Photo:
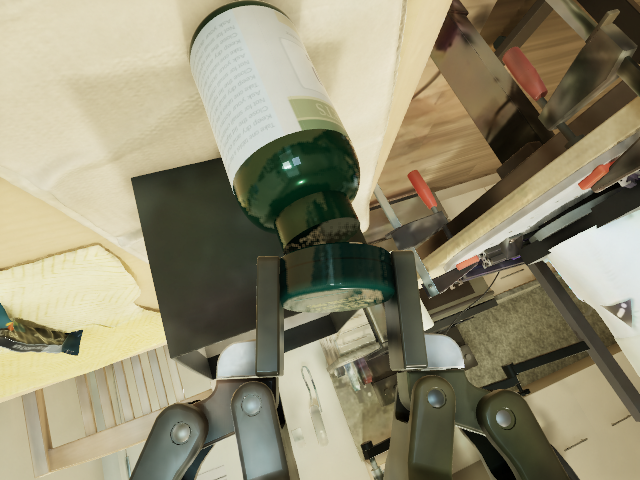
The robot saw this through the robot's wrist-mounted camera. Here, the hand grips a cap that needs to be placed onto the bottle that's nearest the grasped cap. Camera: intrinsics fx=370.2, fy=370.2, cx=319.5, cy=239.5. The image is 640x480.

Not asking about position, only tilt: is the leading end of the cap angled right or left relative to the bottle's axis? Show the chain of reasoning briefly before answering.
Leading end at [333, 262]
10 mm back along its center line: [335, 290]
If it were straight, that would be at [344, 288]
The difference has a component of 8.4 px left
At about 2.95 px/mm, that's 8.4 / 2.95 = 2.8 mm
Its back end leans asin(2.8 / 10) = 16° that way, so its leading end points right
=> right
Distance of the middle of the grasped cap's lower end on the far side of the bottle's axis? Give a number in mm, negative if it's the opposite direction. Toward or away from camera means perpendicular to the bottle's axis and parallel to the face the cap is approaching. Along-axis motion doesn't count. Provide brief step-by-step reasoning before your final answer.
Leading end at [333, 262], bottle at [322, 239]
Gap along the axis ≈ 10.8 mm
Pushed straight on, it lands at [322, 235]
Its miss has a component of 3.9 px toward the camera
Scale that way ≈ 0.97 px/mm
Offset = 3.9 / 0.97 = 4.0 mm
=> -4.0
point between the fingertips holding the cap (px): [334, 259]
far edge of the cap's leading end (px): [338, 276]
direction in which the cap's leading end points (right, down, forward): [-0.07, -0.93, 0.36]
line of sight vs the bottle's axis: 70°
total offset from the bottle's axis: 4.1 mm
